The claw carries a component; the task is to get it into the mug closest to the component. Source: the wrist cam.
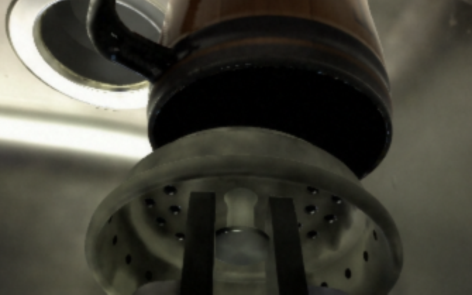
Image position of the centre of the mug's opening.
(267, 147)

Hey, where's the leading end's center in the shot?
(241, 197)

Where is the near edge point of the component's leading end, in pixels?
(238, 122)

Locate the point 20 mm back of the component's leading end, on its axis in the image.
(240, 260)

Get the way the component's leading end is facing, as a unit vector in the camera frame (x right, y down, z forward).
[0.05, -0.59, 0.81]

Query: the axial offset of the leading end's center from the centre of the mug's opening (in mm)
21.5 mm

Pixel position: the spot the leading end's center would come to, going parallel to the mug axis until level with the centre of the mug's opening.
(242, 139)

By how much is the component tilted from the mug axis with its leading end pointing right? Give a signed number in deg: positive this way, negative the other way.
-1

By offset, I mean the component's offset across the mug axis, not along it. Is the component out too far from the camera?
No

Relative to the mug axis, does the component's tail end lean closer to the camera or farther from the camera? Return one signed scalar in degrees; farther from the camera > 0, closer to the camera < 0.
-10

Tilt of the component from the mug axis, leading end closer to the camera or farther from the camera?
farther
